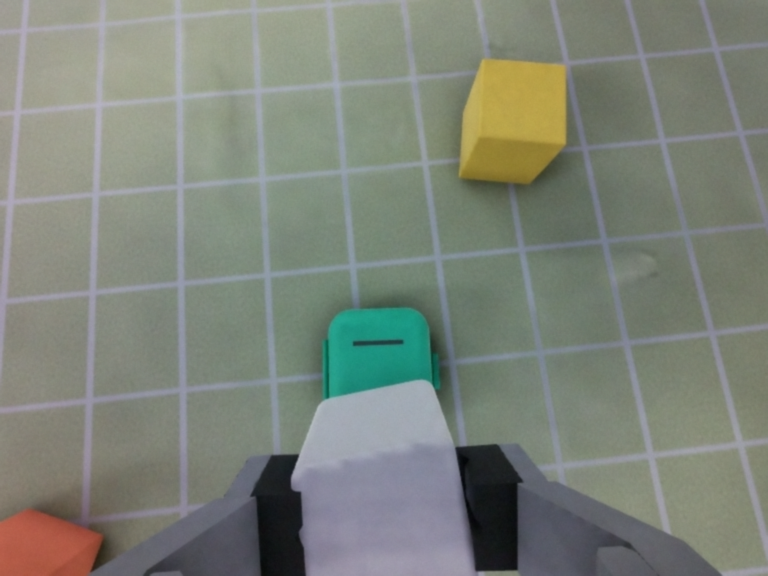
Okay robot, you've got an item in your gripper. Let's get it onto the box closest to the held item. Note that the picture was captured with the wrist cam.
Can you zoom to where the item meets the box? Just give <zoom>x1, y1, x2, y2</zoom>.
<zoom>170, 166, 580, 576</zoom>
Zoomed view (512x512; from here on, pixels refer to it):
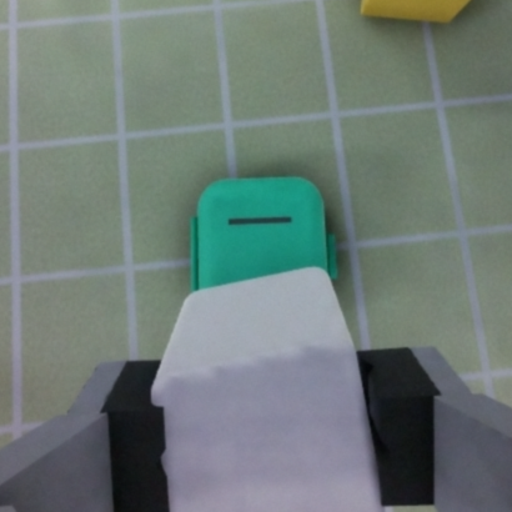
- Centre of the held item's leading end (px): (266, 347)
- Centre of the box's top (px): (261, 262)
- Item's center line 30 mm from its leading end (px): (273, 439)
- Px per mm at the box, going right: 3.3
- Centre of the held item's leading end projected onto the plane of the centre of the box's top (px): (266, 317)

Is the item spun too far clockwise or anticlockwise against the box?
anticlockwise

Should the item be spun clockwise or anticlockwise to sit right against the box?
clockwise

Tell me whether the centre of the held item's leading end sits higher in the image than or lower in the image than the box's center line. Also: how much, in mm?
Lower, 16.0 mm

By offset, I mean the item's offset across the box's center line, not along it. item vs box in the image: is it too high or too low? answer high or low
low

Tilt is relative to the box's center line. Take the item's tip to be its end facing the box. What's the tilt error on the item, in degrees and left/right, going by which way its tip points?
2° left

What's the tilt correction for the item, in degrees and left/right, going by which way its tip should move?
2° right

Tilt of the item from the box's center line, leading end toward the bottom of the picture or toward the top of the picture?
Up

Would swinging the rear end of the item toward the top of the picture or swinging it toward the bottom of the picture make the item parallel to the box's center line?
Up

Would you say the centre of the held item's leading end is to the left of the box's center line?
No

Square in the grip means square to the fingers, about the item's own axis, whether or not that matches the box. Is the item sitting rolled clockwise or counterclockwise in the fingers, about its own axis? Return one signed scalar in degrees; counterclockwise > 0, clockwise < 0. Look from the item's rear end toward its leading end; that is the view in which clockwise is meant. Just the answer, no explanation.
+9
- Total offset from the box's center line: 16.0 mm
